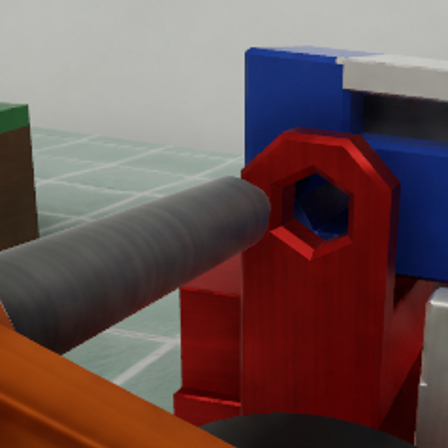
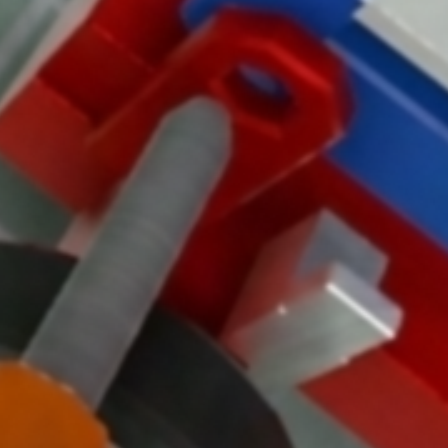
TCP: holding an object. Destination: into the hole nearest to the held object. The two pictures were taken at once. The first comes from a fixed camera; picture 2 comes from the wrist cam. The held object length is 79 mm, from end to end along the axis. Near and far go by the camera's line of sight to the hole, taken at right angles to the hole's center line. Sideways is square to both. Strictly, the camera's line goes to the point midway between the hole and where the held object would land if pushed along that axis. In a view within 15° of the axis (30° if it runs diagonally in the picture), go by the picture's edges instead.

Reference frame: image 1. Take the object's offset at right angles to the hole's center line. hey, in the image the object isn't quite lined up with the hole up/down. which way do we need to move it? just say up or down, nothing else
down

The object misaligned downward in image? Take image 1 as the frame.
No

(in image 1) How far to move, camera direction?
2 mm toward the camera.

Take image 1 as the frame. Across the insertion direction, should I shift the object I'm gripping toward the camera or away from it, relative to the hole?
I should shift it toward the camera.
